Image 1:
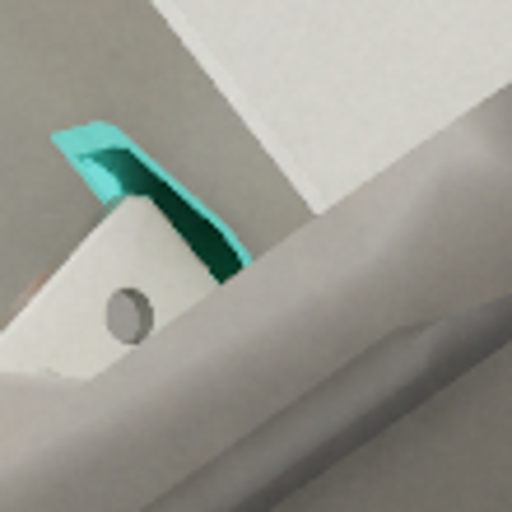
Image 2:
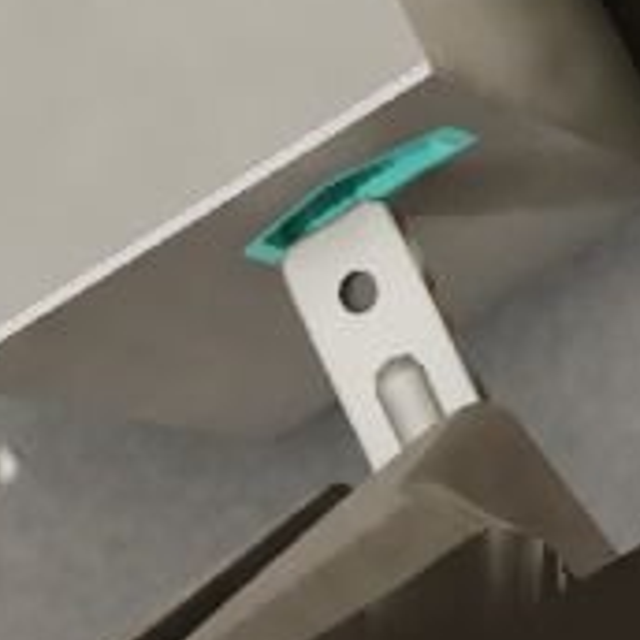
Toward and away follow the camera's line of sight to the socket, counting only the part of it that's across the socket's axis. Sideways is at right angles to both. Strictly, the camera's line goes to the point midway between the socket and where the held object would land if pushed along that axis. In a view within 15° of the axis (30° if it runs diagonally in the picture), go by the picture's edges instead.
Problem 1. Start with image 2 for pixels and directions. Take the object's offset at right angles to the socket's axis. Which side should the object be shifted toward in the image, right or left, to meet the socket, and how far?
Right, 1.6 mm
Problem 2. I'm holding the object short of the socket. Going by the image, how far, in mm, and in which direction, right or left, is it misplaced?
1.6 mm, left
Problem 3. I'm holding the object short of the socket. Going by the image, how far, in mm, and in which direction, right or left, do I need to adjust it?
1.6 mm, right
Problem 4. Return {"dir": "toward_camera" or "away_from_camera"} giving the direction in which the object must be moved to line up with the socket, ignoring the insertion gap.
{"dir": "away_from_camera"}
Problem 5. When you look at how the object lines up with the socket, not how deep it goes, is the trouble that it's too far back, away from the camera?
No
